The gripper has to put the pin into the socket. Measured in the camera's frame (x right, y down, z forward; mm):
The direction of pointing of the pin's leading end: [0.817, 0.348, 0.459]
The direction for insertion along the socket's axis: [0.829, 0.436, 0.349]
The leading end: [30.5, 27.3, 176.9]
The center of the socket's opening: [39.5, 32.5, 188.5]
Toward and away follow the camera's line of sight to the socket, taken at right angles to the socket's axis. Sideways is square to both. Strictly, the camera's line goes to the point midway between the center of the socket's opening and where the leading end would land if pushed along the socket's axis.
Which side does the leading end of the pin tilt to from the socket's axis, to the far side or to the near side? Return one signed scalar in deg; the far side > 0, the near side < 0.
+7
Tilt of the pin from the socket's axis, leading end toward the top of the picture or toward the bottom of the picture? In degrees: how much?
5° up
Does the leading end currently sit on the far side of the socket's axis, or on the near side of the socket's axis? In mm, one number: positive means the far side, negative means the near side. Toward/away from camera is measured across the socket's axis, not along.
-7
